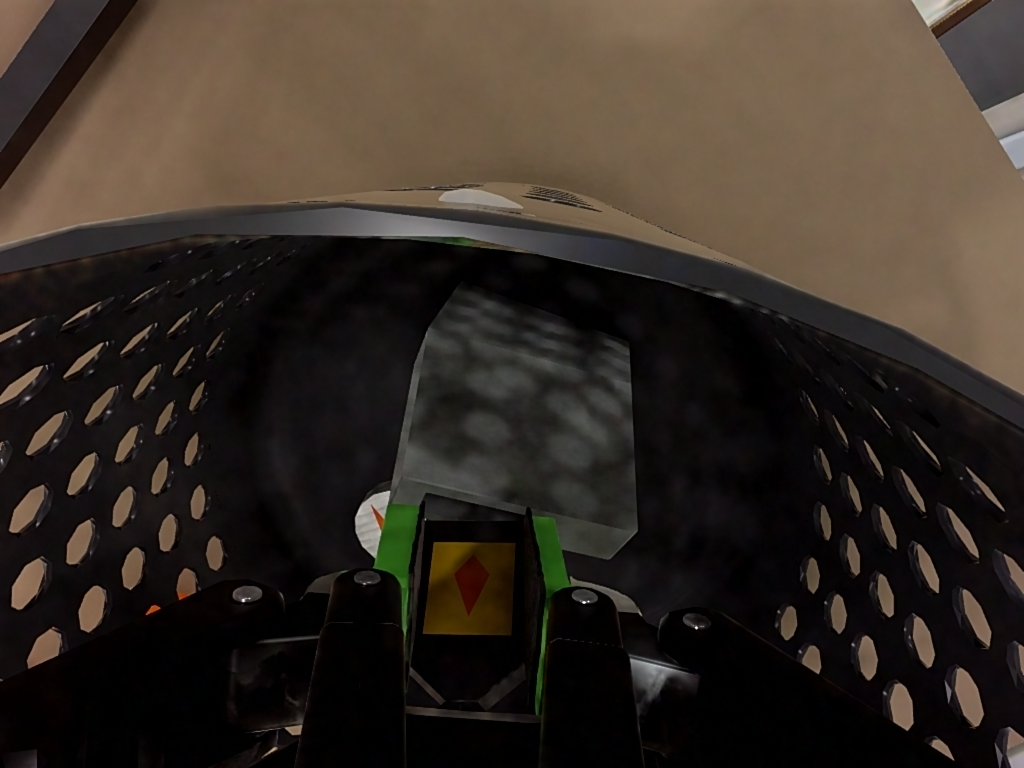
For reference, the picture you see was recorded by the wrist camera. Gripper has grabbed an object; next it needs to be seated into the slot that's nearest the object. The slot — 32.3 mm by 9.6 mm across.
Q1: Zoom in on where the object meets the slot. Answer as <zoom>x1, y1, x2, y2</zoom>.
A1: <zoom>310, 348, 730, 768</zoom>
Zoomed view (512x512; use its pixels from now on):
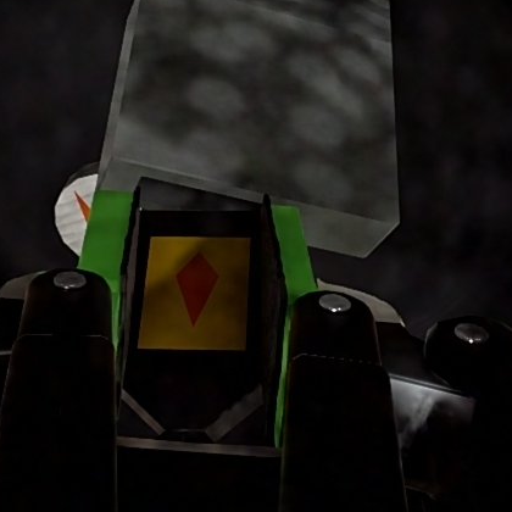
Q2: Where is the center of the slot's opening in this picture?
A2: (209, 203)
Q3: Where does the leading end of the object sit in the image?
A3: (204, 220)
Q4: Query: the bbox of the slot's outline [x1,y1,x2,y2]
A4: [130, 175, 289, 230]
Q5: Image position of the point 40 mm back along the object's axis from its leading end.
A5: (187, 427)
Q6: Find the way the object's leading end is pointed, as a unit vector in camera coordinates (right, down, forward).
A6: [0.04, -0.76, 0.65]
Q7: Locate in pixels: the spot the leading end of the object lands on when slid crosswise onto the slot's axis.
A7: (205, 245)
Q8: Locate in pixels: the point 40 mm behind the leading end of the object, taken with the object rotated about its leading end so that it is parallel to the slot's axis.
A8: (183, 428)
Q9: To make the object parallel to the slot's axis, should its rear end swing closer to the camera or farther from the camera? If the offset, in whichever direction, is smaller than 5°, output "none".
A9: none
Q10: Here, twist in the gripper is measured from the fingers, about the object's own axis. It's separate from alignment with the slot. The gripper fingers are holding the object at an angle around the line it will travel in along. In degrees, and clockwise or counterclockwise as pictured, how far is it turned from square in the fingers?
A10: 9 degrees, counterclockwise
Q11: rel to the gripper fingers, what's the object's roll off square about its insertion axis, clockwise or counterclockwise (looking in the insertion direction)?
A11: counterclockwise
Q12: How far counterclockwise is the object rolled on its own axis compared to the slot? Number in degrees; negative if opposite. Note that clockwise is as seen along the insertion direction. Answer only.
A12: 22
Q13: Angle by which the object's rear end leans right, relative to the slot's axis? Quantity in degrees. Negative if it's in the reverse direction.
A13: 1
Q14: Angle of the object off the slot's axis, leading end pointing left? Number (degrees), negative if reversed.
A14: 1
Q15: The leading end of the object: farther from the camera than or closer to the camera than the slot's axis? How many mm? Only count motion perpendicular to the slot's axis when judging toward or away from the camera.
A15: closer, 10 mm
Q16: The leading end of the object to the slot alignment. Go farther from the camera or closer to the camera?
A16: farther
